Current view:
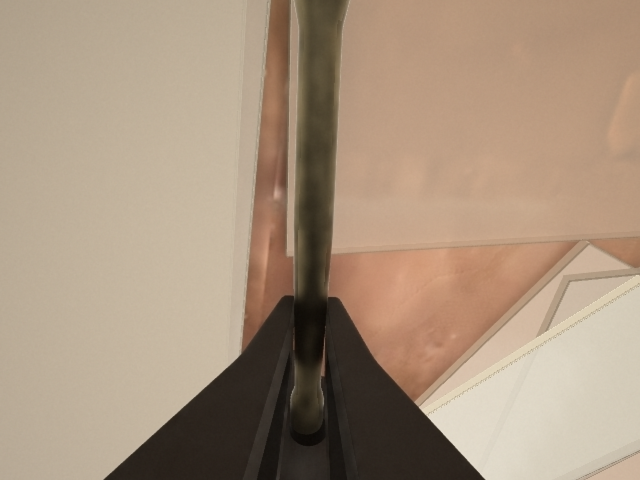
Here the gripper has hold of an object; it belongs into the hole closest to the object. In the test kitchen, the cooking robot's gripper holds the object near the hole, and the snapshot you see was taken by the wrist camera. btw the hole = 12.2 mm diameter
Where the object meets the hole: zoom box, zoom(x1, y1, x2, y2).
zoom(230, 300, 410, 480)
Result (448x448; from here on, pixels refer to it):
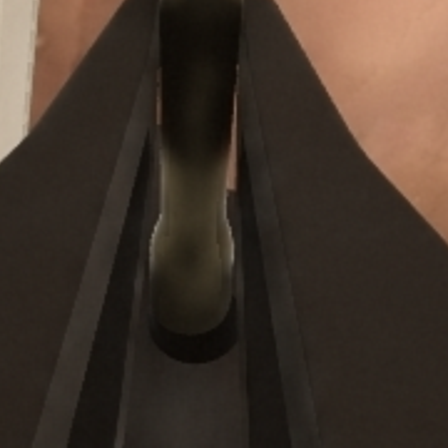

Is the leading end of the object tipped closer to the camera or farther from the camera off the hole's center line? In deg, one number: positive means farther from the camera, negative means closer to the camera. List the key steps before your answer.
Leading end at (190, 304)
30 mm back along its center line: (197, 103)
If it were straight, that would be at (204, 126)
The difference has a component of 23.6 px farther from the camera
At about 6.49 px/mm, that's 23.6 / 6.49 = 3.6 mm
Its back end leans asin(3.6 / 30) = 7° that way, so its leading end points closer to the camera
So: -7

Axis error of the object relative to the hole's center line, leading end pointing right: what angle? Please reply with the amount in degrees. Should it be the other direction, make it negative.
+2

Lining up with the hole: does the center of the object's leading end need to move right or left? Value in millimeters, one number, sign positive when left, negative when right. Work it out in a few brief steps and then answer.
Leading end at (190, 304), hole at (194, 318)
Gap along the axis ≈ 5.0 mm
Pushed straight in, it lands at (187, 330)
Its miss has a component of 5.9 px left
Scale that way ≈ 7.84 px/mm
Offset = 5.9 / 7.84 = 0.8 mm
So: -0.8

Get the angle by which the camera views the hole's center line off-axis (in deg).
35

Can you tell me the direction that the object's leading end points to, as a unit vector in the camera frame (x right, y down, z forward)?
[-0.04, 0.93, 0.37]
